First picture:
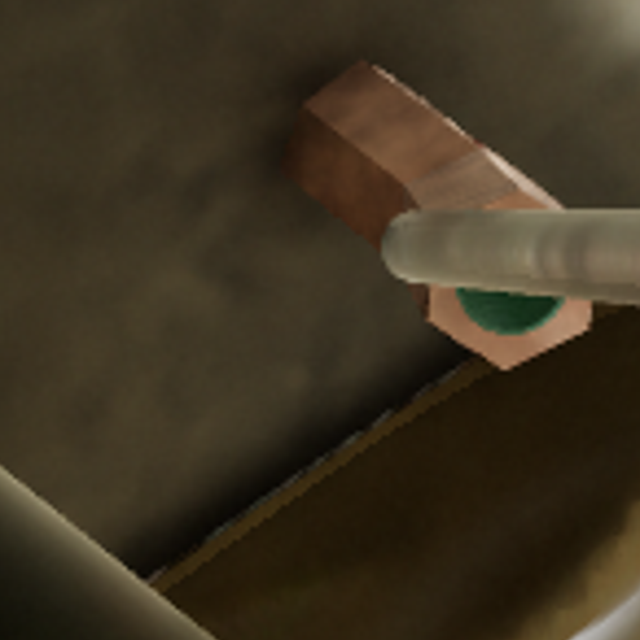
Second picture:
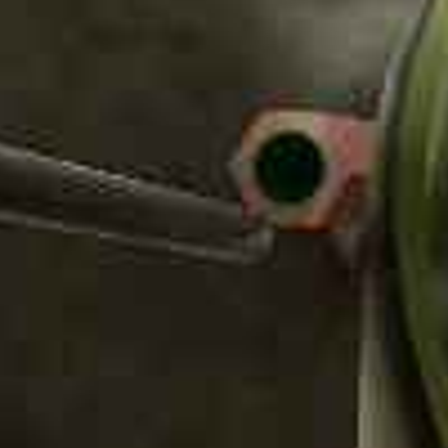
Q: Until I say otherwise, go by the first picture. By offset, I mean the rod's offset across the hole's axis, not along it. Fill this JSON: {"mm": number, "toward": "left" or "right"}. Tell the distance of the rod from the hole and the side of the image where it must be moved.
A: {"mm": 8.4, "toward": "right"}
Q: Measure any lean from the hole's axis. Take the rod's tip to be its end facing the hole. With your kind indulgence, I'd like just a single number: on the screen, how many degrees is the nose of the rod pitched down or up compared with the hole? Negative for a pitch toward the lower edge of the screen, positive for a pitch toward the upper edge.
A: -7°
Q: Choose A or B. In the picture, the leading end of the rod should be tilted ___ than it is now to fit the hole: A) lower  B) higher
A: B
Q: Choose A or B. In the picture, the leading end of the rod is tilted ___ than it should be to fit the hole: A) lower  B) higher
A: A
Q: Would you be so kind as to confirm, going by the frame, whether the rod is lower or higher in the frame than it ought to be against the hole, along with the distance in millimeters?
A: Higher, 3.7 mm
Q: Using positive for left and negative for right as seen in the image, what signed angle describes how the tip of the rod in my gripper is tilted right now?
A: 9°
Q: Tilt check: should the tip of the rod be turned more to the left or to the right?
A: right
